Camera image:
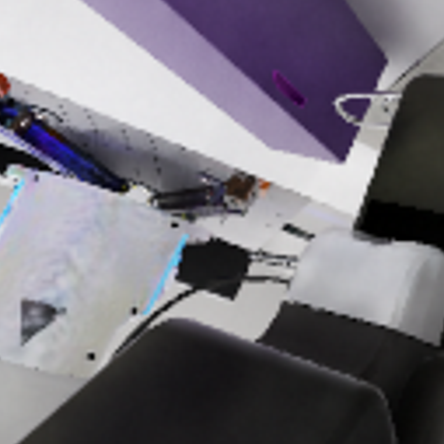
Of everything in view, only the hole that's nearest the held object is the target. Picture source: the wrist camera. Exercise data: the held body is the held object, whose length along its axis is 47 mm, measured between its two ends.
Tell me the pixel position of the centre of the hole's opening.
(289, 90)
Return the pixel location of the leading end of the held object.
(337, 111)
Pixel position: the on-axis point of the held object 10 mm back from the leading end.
(386, 110)
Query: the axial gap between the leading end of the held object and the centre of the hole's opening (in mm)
11.2 mm
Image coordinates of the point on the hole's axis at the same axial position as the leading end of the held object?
(339, 99)
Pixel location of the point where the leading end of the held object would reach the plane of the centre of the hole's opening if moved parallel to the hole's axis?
(287, 101)
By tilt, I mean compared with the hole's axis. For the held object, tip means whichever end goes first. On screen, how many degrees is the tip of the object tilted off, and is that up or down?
10.1°, down
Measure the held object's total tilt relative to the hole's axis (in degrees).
10.2°
